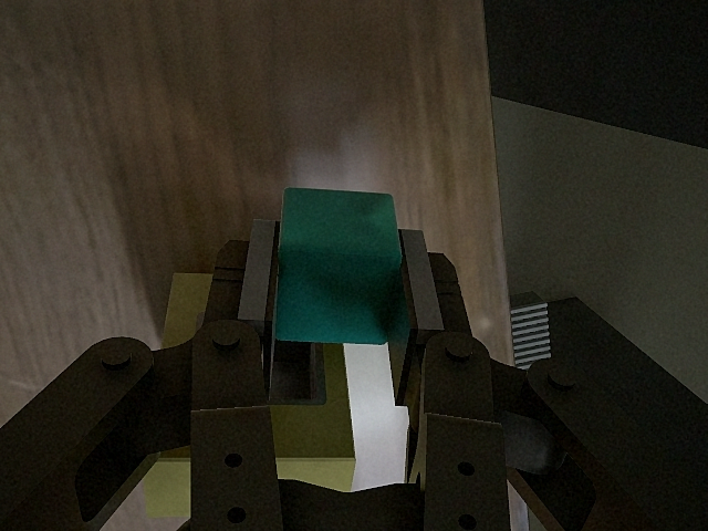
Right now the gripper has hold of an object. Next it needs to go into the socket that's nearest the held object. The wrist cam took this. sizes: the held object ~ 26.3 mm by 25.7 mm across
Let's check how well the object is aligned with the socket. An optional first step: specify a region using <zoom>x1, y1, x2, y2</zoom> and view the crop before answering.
<zoom>60, 131, 460, 531</zoom>
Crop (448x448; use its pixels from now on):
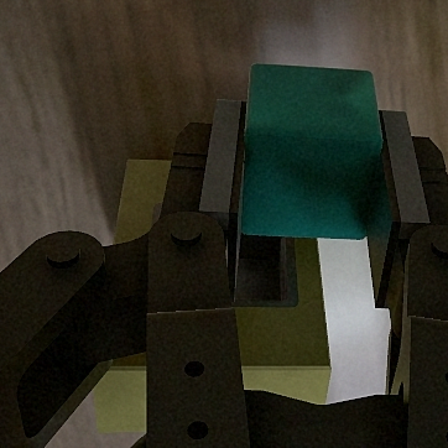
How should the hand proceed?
Roll the object 3° anticlockwise, as seen from its back end. Move the object 17 mm to the left and 7 mm nearer to the camera. Then slide it straight in.
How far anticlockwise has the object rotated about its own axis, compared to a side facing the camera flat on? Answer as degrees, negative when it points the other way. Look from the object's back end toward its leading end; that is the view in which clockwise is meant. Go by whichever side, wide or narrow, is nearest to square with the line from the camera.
4
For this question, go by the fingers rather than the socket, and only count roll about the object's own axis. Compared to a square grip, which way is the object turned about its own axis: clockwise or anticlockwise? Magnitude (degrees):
0°
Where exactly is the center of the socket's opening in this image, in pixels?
(222, 252)
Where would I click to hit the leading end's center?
(303, 199)
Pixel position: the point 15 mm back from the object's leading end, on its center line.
(308, 145)
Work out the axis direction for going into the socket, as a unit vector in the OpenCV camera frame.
[-0.11, 0.78, 0.61]
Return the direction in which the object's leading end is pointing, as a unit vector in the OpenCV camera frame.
[-0.10, 0.79, 0.60]
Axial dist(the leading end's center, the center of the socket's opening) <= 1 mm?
No
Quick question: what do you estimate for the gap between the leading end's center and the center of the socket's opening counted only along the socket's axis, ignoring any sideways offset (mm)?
11 mm
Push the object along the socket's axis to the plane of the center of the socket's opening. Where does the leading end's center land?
(298, 236)
